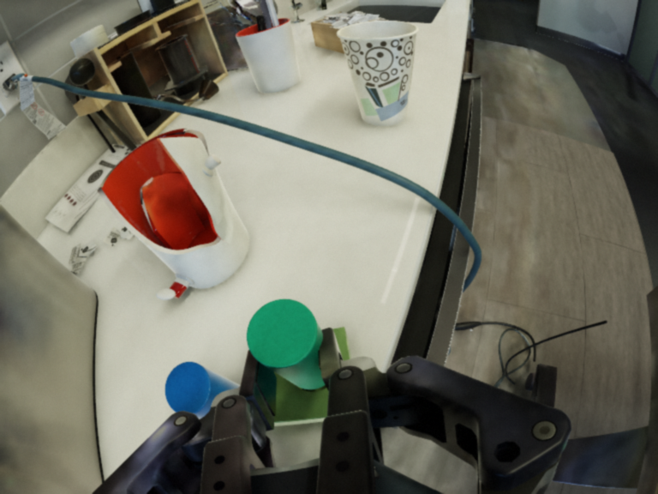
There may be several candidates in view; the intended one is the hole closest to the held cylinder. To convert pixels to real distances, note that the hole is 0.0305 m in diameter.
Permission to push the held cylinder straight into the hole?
Yes. It's lined up and straight, so slide it straight in.
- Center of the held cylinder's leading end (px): (311, 364)
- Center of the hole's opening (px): (313, 366)
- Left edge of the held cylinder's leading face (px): (286, 365)
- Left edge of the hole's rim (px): (288, 367)
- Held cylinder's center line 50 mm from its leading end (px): (287, 339)
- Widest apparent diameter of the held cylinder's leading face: 51 px
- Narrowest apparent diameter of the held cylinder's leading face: 48 px
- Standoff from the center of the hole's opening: 0.0060 m
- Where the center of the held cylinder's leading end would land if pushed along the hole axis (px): (313, 367)
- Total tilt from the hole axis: 2°
